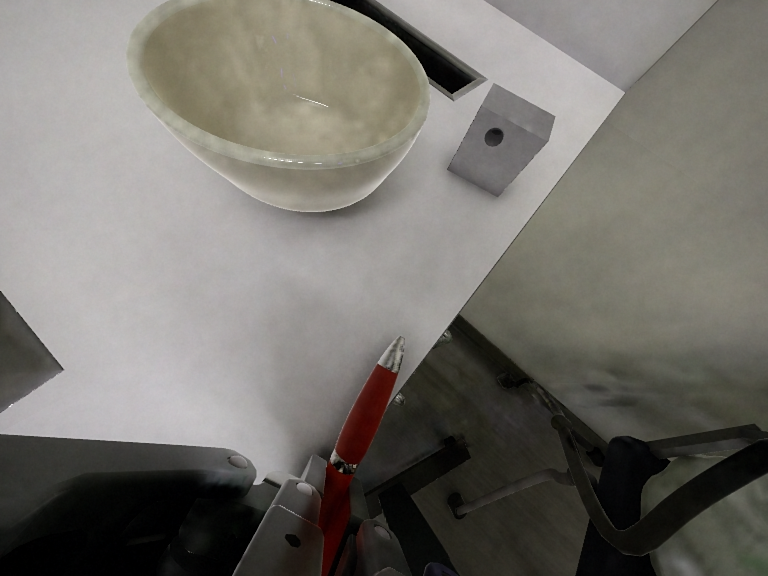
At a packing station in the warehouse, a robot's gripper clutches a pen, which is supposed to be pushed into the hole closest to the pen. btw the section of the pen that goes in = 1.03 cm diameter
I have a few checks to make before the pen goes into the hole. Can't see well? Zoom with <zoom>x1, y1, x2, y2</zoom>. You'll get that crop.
<zoom>250, 90, 720, 560</zoom>
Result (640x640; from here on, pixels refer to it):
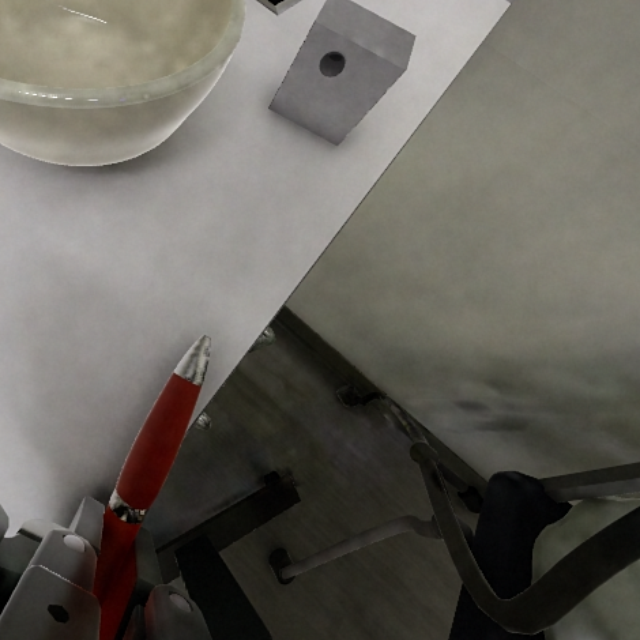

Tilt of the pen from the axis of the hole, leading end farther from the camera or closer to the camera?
Closer

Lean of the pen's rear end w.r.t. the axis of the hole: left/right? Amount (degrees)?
0°

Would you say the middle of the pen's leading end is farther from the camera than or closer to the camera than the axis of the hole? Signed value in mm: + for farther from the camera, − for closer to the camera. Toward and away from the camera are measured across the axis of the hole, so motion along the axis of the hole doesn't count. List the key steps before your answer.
Leading end at (207, 336), hole at (332, 64)
Gap along the axis ≈ 149.1 mm
Pushed straight in, it lands at (324, 82)
Its miss has a component of 19.6 px farther from the camera
Scale that way ≈ 2.15 px/mm
Offset = 19.6 / 2.15 = 9.1 mm
Answer: 9.1

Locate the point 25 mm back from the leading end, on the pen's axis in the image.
(173, 410)

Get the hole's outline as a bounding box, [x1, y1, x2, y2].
[319, 51, 345, 77]

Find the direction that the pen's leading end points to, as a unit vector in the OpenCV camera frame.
[0.44, -0.87, 0.20]

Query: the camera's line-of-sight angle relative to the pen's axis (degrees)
87
